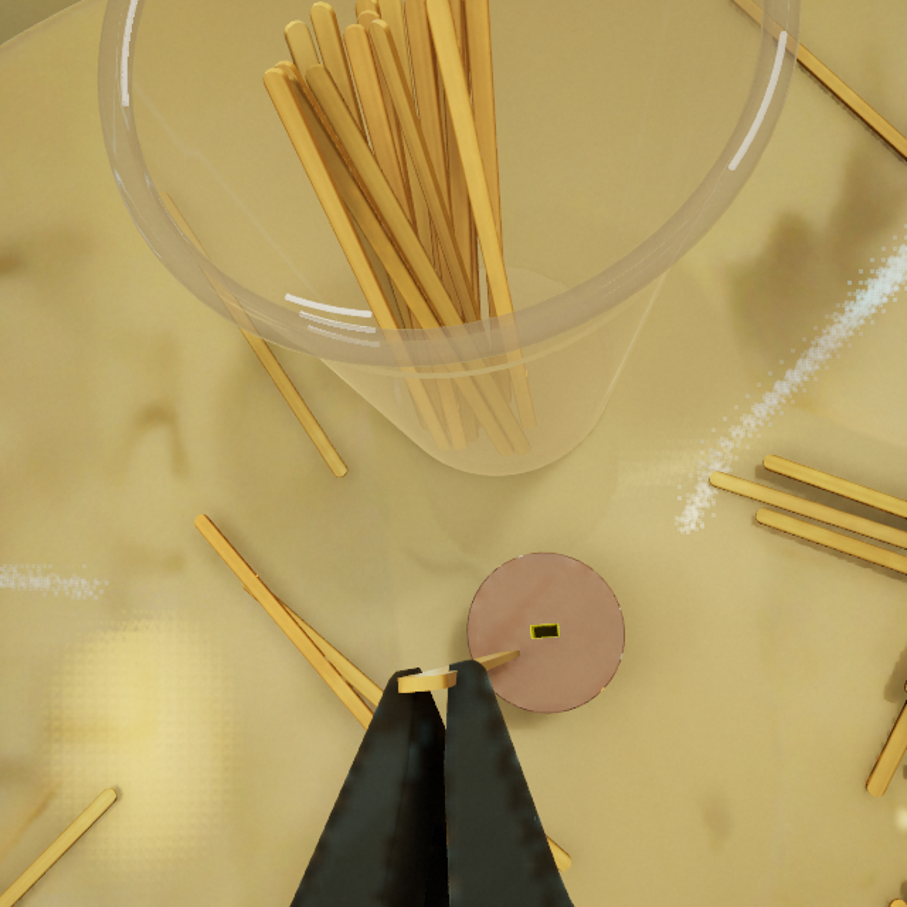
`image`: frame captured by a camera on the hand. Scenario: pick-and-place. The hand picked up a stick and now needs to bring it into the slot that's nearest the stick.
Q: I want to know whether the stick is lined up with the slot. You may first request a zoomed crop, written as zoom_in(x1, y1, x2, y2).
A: zoom_in(440, 590, 590, 740)
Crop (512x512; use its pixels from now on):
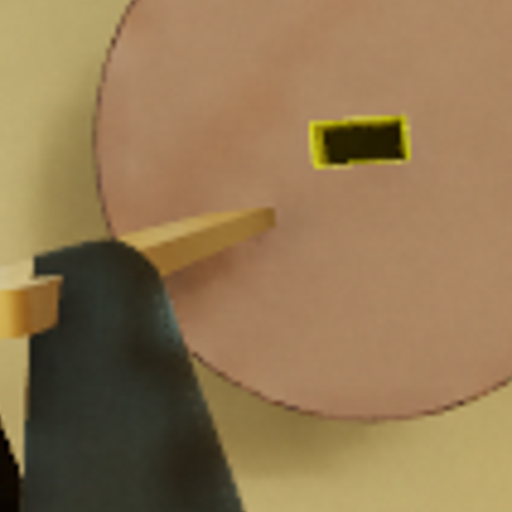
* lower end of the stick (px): (243, 218)
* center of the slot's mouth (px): (359, 141)
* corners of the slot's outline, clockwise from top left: (312, 124), (402, 116), (407, 158), (317, 166)
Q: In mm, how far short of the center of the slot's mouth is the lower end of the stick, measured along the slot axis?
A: Unclear from nearly end-on: probably 0 to 15 mm. A look from the side would settle it.
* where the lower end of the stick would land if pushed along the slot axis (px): (244, 218)
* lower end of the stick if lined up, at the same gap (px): (359, 141)
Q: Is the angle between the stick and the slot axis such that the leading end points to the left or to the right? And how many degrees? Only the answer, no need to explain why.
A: right, 1°
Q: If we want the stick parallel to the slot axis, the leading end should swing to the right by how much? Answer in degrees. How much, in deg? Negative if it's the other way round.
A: -1
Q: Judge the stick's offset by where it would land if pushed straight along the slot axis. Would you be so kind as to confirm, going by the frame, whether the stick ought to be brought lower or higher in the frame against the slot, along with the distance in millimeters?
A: Higher, 5.7 mm
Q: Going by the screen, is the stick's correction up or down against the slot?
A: The correction is up on the screen.
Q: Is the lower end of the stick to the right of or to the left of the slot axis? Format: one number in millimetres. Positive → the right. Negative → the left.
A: -8.8
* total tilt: 1°
